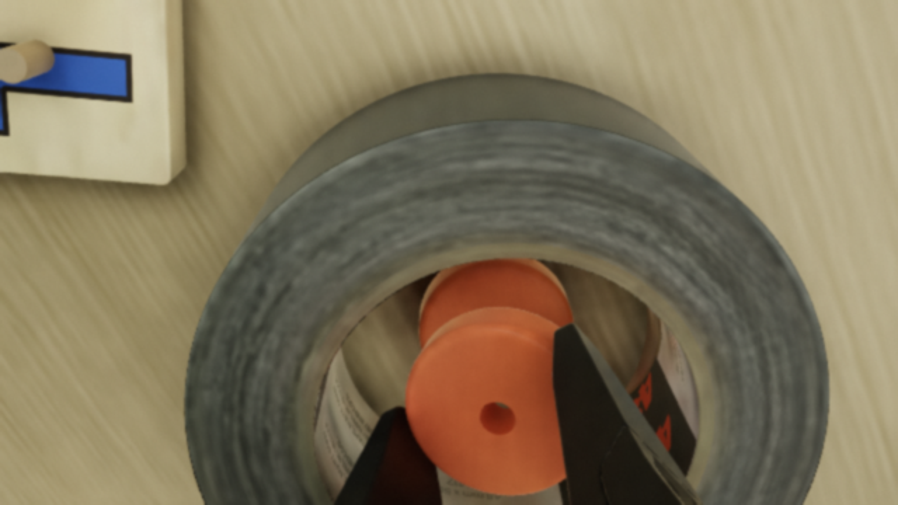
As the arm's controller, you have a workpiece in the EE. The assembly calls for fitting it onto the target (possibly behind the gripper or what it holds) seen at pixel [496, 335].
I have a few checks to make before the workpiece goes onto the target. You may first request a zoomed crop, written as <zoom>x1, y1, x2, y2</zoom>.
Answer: <zoom>310, 115, 700, 505</zoom>
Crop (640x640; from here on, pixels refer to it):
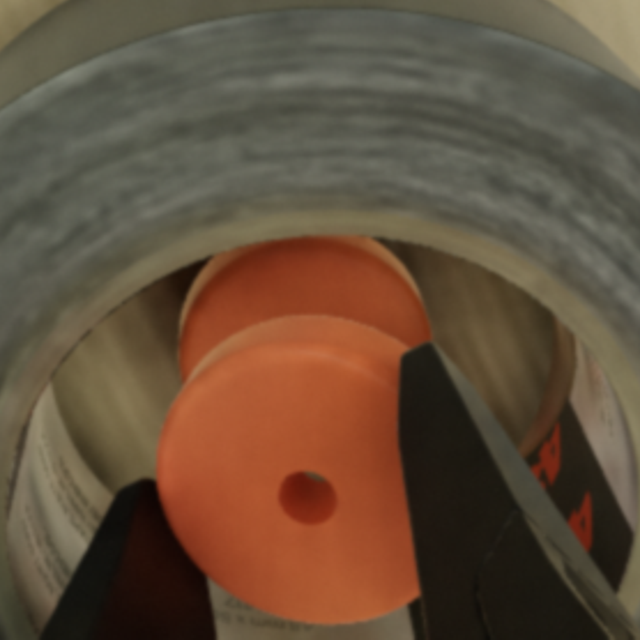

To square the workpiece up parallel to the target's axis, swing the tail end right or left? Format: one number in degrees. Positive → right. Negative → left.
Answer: 15

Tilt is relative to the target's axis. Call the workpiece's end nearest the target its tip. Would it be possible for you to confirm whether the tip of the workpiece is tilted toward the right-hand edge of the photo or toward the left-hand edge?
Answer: It is tilted toward the right-hand edge.

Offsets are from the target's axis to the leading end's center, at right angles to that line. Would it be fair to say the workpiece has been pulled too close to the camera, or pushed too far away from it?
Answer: pulled

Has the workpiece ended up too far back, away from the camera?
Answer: No

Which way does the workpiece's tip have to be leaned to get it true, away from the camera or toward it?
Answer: Toward

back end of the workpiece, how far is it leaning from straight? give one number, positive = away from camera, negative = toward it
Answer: -3°

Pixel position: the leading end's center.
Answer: [321, 451]

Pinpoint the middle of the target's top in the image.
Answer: [306, 361]

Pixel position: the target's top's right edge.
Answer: [434, 344]

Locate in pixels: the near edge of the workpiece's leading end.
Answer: [304, 310]

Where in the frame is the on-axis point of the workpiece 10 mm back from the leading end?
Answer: [305, 492]

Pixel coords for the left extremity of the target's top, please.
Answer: [179, 378]

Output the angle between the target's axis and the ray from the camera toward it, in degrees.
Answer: 27

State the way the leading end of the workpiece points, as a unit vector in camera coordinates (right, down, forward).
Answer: [0.25, -0.33, 0.91]

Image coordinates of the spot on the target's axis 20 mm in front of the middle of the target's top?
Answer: [315, 430]

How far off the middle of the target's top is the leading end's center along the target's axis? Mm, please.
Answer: 32 mm

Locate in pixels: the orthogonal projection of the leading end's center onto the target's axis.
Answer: [322, 481]

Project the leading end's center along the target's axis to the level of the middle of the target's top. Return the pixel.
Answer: [305, 335]
